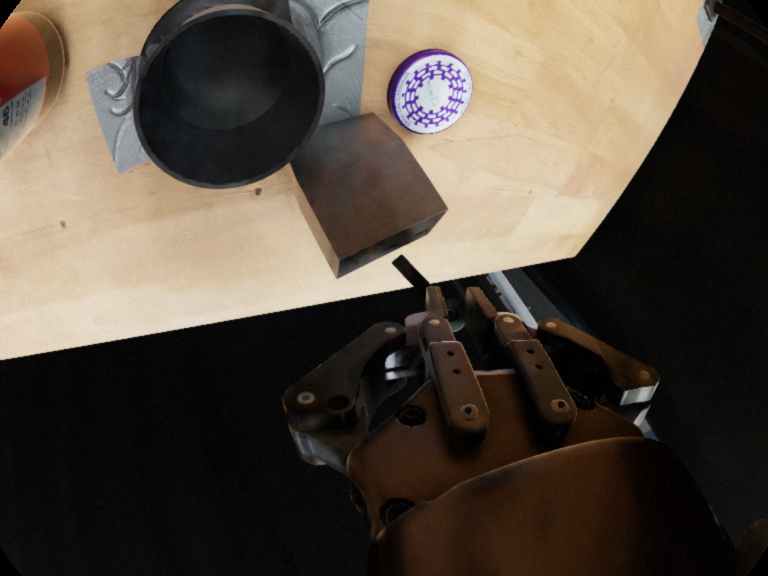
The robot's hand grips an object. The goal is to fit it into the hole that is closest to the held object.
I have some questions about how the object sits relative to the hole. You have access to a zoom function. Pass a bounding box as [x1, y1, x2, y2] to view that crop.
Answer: [350, 220, 450, 320]
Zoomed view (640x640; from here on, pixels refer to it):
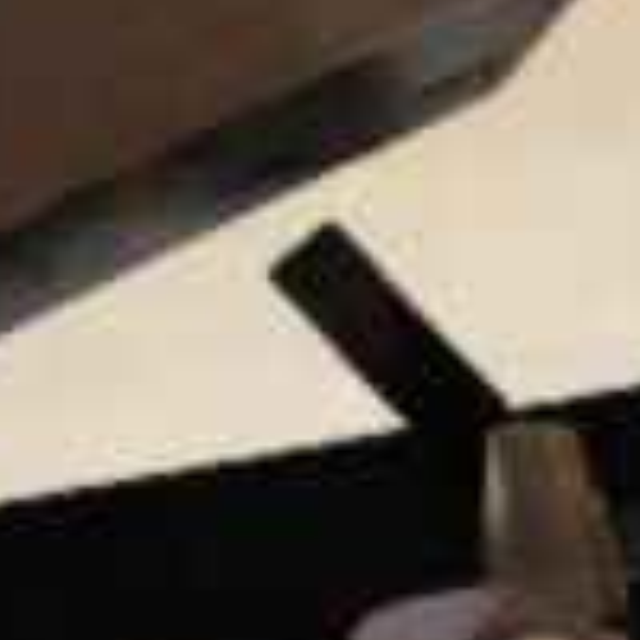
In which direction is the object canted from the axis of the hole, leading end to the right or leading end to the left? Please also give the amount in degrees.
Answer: 14 degrees left
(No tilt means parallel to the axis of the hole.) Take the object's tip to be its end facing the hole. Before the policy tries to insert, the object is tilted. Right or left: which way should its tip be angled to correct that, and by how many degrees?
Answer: Right, 14 degrees
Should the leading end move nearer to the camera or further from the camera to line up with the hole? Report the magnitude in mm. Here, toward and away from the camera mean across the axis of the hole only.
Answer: Can't tell exactly from this view: probably between 6 mm nearer and 7 mm further. A closer look or another angle would help.
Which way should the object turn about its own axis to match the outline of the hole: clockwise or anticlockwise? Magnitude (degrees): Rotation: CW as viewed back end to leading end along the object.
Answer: Unclear from this view: probably between 32 degrees clockwise and 0 degrees. I'd look again from closer, or from another side.
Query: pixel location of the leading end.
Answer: x=295, y=243
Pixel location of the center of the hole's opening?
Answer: x=252, y=178
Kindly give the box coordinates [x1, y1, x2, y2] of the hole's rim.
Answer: [199, 150, 303, 208]
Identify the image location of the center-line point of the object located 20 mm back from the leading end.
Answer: x=452, y=406
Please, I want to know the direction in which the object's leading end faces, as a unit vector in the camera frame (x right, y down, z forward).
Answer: [-0.68, -0.72, 0.11]
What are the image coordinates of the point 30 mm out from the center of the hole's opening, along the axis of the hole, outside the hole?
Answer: x=419, y=470
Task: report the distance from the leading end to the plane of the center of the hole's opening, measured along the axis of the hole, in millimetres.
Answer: 7
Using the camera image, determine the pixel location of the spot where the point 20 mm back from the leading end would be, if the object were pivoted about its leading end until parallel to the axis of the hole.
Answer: x=407, y=440
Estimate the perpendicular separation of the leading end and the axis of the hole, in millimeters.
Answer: 1
